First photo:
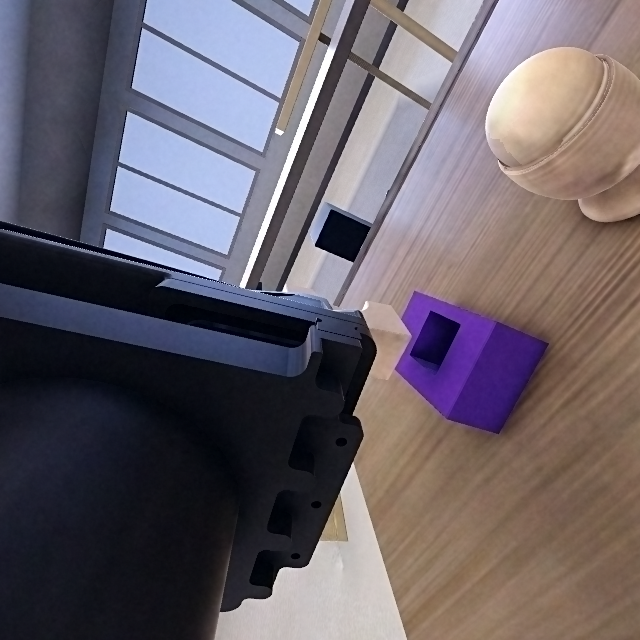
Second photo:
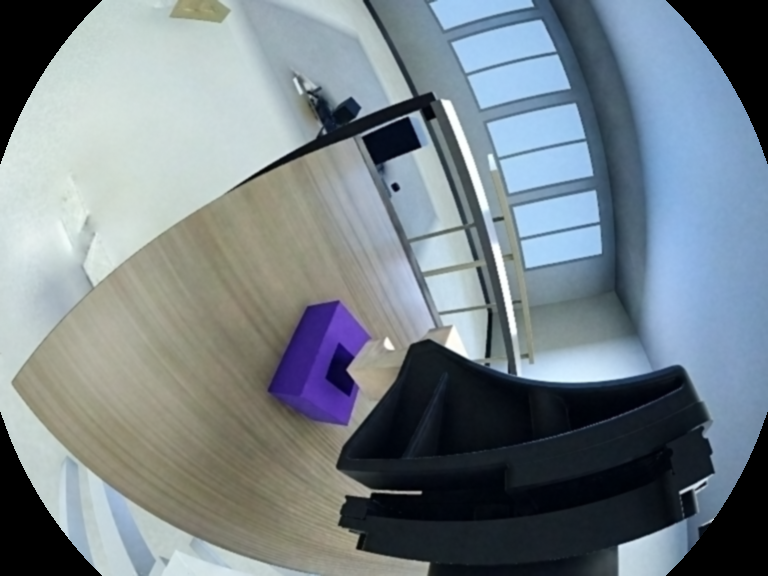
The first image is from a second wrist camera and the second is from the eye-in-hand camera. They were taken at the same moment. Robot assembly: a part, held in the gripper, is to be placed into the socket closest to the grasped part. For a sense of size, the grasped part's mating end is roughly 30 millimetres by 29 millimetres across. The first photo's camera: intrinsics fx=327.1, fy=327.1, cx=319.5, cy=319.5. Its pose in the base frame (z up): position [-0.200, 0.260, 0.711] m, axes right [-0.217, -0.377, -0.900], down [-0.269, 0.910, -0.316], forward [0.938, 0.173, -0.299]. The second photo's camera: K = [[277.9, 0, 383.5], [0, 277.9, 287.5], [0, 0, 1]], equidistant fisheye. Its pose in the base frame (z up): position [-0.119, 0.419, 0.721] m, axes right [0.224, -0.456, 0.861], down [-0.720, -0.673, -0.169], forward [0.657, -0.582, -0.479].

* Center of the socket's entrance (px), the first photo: [432, 341]
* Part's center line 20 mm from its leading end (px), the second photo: [393, 369]
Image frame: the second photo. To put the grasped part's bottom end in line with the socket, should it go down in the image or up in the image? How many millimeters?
Up, 0.5 mm
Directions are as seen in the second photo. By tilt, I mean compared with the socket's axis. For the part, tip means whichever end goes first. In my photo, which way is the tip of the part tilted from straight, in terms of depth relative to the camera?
Away from the camera
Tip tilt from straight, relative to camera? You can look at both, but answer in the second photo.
8° away from the camera.
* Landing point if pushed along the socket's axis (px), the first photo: [431, 356]
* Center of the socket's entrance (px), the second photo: [344, 370]
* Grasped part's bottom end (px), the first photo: [391, 342]
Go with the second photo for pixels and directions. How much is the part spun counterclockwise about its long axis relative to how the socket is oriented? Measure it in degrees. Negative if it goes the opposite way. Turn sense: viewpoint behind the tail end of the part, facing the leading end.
-17
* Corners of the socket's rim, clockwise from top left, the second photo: [338, 341], [360, 363], [349, 397], [324, 378]
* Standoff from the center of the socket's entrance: 27.3 mm
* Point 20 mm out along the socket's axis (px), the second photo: [366, 369]
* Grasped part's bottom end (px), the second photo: [368, 370]
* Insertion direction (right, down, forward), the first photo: [0.90, 0.32, 0.30]
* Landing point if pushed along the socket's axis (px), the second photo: [336, 370]
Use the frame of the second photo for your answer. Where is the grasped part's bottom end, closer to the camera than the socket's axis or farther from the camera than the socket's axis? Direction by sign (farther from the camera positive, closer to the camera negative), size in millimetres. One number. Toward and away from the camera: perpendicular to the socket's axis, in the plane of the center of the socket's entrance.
-9.2
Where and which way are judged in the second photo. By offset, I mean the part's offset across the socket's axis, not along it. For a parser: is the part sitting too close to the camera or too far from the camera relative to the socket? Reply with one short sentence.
It is too close to the camera.
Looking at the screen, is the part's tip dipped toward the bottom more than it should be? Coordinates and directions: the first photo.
No
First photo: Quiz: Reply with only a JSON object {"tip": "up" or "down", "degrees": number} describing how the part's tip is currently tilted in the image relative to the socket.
{"tip": "up", "degrees": 8}
